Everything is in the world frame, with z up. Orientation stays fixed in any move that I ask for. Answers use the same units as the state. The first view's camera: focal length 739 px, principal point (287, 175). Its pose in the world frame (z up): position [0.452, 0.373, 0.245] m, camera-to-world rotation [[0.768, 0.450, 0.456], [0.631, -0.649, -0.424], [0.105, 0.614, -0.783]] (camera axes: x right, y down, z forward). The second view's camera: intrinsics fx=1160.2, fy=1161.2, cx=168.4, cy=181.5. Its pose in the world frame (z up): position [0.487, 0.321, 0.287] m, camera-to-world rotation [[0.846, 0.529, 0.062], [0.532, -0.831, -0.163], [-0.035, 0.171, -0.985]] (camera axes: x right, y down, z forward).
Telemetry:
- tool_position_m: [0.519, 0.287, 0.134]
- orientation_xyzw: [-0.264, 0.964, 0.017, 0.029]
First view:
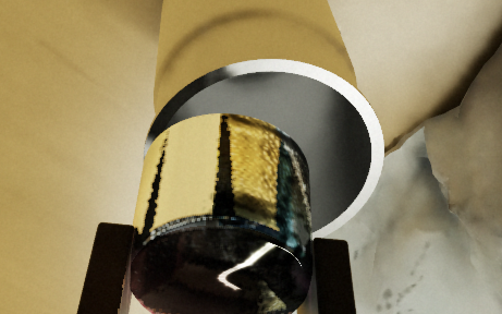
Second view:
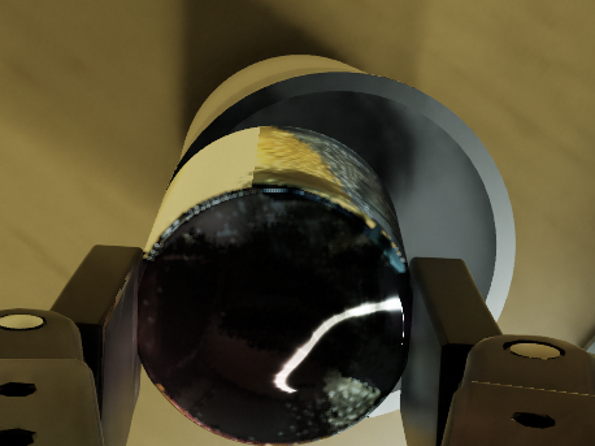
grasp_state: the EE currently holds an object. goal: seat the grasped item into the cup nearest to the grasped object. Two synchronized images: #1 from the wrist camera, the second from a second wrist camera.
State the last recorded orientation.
[-0.264, 0.964, 0.017, 0.029]
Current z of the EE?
0.134 m
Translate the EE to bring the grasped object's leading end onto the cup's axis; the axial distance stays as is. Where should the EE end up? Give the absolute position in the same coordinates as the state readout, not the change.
[0.529, 0.289, 0.134]
